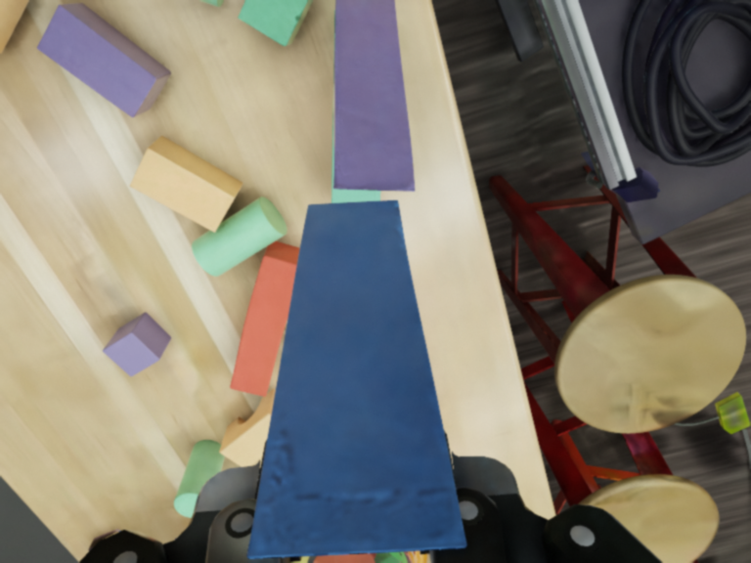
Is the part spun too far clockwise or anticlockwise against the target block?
anticlockwise
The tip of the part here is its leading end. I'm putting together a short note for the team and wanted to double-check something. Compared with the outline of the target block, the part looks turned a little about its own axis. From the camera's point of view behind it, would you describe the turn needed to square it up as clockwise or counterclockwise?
Clockwise
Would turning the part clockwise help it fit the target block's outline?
Yes.
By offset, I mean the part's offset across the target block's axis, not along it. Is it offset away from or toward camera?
Toward
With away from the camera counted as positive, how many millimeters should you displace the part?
8 mm
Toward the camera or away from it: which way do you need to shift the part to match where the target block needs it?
Away
